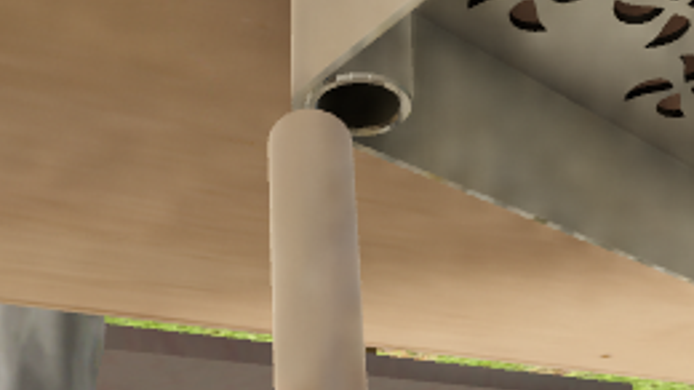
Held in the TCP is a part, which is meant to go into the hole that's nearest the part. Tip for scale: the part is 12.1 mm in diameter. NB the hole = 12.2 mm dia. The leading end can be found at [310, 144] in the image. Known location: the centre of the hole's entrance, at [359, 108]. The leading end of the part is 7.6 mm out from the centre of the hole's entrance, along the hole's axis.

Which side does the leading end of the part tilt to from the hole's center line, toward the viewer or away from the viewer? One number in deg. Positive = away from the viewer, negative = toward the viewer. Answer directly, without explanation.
21

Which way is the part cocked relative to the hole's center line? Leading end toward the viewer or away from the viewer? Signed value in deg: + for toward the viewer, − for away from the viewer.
-21

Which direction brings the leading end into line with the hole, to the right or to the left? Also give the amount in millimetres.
right, 7.3 mm

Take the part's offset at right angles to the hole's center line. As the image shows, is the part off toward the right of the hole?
No

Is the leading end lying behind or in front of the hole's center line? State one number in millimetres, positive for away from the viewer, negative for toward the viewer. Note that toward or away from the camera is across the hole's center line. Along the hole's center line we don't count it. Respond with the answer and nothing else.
-4.8

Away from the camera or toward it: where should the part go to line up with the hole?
Away from it
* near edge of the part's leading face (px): [307, 106]
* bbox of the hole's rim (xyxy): [318, 83, 400, 130]
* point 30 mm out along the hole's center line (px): [365, 313]
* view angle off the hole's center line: 62°
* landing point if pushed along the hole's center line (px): [308, 90]
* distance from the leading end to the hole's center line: 8.8 mm
